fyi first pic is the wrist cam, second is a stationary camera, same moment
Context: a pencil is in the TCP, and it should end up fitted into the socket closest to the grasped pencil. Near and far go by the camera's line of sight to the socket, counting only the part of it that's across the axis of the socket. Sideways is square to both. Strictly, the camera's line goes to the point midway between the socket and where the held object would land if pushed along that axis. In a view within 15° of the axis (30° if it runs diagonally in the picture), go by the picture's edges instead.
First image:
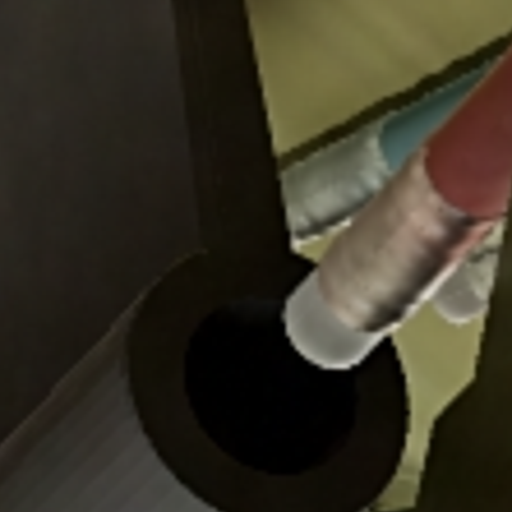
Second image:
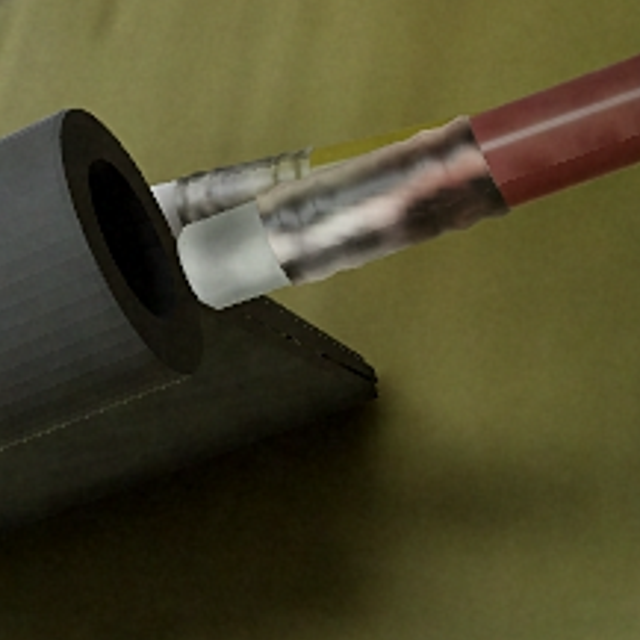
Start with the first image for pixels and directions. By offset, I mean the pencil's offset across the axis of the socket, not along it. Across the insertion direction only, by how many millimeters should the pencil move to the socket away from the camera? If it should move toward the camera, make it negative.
-4 mm
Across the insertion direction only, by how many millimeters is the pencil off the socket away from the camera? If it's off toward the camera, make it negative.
+4 mm
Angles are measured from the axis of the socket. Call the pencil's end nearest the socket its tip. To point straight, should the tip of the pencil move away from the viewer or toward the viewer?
away
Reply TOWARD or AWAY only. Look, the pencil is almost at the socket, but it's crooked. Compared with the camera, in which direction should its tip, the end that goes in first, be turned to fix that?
AWAY
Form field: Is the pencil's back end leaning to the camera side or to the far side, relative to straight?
The back end leans 3° to the far side.
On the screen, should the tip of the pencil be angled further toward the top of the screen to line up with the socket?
Yes
